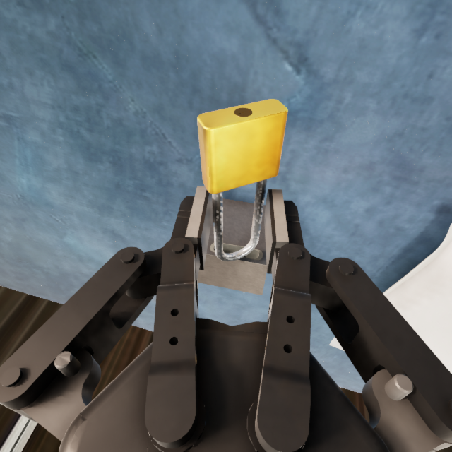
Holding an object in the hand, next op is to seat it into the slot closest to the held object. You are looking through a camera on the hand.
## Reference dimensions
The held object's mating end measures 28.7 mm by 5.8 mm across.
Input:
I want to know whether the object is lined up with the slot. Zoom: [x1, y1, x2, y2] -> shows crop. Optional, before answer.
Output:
[140, 100, 330, 290]
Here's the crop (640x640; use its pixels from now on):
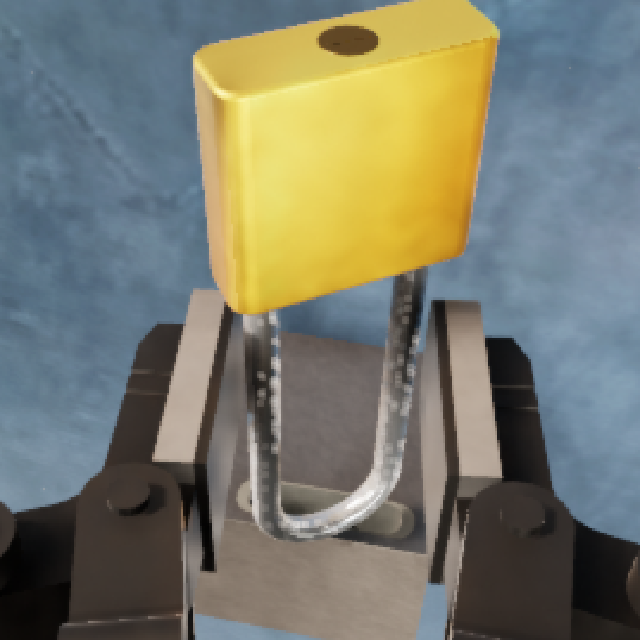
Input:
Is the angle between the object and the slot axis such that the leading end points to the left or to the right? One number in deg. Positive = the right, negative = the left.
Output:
+1
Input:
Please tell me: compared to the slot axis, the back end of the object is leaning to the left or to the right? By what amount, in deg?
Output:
1° left
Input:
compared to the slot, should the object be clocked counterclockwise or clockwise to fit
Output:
clockwise
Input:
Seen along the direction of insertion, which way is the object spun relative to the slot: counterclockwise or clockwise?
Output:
It's spun counterclockwise.
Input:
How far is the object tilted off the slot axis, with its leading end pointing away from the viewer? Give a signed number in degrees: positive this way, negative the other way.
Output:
+1
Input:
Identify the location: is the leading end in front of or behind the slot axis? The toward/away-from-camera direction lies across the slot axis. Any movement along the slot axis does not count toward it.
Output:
In front
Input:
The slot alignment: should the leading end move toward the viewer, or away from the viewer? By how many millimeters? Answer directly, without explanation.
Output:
8 mm away
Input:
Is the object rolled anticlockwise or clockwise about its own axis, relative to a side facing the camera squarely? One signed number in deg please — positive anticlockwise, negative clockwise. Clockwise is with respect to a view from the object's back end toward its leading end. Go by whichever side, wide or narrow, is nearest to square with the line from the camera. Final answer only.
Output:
+25
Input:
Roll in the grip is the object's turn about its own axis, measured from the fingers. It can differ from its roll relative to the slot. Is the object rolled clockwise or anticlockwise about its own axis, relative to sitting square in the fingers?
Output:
Anticlockwise
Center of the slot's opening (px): (325, 506)
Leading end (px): (325, 531)
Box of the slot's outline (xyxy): [249, 482, 401, 533]
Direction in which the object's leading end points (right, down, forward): [0.01, 0.66, 0.75]
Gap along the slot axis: 2 mm
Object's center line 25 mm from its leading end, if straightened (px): (330, 445)
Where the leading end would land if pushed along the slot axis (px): (325, 538)
